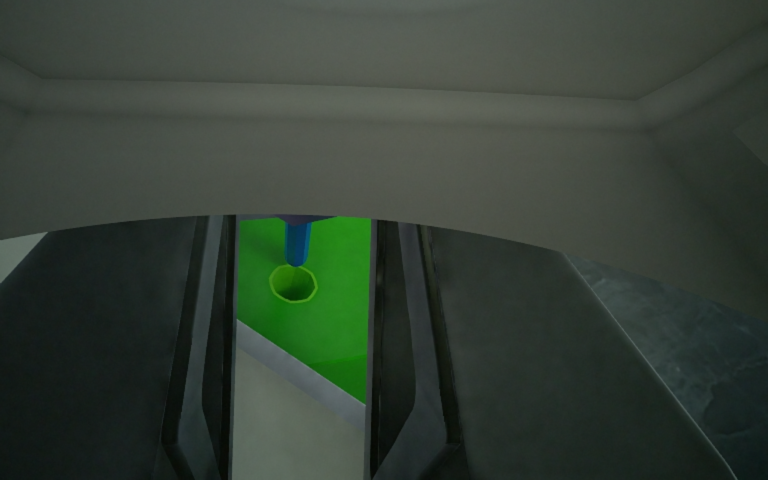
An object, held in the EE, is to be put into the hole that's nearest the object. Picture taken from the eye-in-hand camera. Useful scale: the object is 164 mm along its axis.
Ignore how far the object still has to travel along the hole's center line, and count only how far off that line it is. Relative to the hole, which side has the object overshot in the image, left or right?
Left
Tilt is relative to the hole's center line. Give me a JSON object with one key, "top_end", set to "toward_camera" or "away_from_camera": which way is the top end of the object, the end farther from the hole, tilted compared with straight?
{"top_end": "toward_camera"}
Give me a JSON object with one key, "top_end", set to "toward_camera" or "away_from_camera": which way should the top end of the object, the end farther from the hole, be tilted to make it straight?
{"top_end": "away_from_camera"}
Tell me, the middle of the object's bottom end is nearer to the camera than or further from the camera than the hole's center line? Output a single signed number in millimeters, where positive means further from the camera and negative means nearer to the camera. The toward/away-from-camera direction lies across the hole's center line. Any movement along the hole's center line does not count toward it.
3.7
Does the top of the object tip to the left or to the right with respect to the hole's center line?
Left
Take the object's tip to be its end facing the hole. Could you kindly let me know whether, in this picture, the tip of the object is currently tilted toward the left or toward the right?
The tip is tilted toward the right.
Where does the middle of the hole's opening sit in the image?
[293, 283]
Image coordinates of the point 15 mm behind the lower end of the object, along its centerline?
[297, 237]
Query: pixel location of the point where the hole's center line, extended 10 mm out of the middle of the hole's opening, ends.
[301, 255]
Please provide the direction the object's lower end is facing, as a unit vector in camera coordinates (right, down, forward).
[-0.13, 0.33, 0.94]
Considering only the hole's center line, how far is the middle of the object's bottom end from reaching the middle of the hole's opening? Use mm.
4.0 mm
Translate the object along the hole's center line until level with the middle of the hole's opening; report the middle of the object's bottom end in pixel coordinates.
[292, 269]
